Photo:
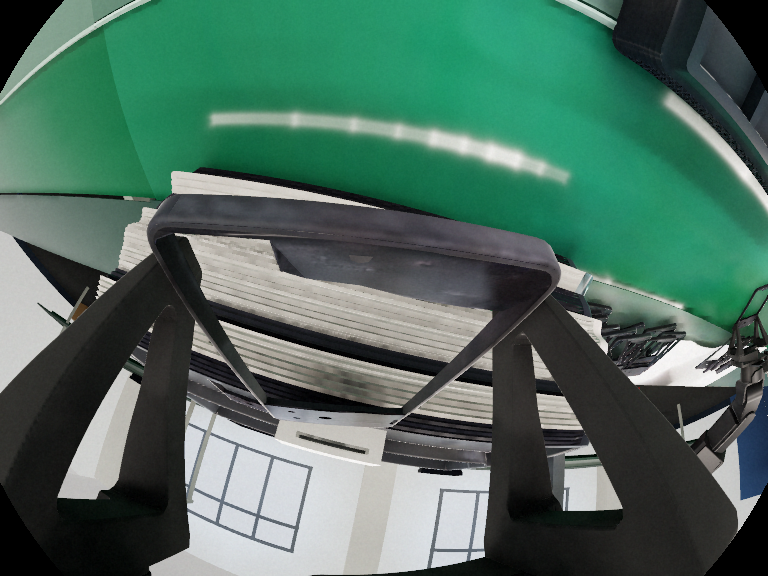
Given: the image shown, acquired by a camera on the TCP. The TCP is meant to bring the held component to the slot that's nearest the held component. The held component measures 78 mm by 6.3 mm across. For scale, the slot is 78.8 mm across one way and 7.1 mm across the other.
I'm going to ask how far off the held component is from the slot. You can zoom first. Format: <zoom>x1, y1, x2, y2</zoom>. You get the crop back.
<zoom>110, 196, 490, 576</zoom>
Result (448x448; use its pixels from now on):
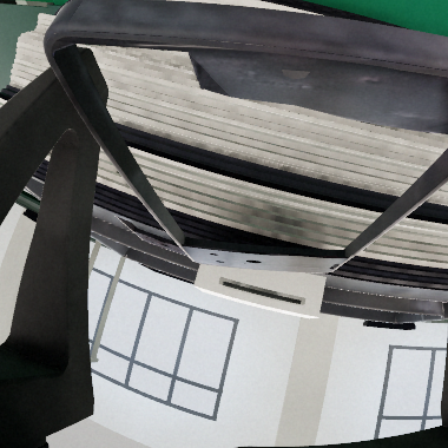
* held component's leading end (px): (262, 265)
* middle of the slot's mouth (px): (262, 291)
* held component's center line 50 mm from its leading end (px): (265, 246)
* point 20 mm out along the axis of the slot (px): (262, 289)
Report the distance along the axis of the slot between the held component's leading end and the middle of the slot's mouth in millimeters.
Unclear from nearly end-on: probably 102 to 136 mm. A side view would help.
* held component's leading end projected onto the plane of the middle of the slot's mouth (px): (260, 286)
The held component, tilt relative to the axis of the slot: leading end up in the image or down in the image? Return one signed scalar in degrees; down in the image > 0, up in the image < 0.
0
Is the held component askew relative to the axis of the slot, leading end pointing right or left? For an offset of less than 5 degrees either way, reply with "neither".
neither
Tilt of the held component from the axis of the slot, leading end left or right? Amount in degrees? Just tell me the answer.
0 degrees
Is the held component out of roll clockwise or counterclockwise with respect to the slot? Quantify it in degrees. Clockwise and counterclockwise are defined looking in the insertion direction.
counterclockwise, 11 degrees
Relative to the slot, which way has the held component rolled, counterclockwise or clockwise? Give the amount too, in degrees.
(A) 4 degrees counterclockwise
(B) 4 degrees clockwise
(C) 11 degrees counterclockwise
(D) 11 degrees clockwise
C
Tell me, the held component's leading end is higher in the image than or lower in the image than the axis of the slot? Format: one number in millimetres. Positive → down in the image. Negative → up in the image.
-5
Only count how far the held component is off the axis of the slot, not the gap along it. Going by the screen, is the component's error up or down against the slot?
The error is up on the screen.
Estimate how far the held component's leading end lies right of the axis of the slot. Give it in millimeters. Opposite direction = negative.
-2
